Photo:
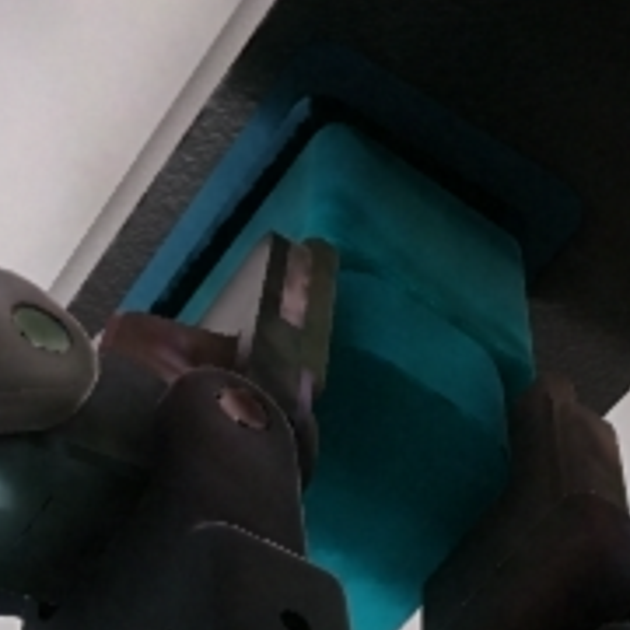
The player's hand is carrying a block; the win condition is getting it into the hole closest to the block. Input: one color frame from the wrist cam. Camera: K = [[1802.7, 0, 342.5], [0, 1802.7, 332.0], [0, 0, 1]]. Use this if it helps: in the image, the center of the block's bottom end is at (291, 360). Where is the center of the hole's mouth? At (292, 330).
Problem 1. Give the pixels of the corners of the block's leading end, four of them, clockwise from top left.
(332, 109), (533, 249), (256, 580), (65, 463)
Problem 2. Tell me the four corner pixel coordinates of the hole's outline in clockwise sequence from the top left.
(311, 82), (543, 226), (277, 537), (68, 422)
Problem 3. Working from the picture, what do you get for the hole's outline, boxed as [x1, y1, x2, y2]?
[68, 82, 543, 537]
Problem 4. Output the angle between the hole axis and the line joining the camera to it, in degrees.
35.6°
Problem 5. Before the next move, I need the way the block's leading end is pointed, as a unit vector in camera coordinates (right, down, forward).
[0.03, -0.43, 0.90]
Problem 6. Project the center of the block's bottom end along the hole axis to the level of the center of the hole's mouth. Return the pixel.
(298, 331)
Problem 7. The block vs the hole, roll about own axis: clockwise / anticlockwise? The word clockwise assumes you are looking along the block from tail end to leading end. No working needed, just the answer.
clockwise
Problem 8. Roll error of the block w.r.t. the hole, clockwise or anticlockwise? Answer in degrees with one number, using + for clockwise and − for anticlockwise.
2.7
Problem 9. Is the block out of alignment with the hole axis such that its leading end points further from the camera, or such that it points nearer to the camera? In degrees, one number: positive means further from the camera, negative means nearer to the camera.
10.0
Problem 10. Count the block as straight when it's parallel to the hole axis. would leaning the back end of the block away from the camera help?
yes
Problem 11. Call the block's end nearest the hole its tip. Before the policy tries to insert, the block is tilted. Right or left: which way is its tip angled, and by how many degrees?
Left, 2.6 degrees
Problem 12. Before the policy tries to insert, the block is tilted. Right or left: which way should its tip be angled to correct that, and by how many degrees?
Right, 2.6 degrees
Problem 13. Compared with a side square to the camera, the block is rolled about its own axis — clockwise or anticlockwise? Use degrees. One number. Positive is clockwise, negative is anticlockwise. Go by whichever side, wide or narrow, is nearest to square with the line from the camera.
29.1
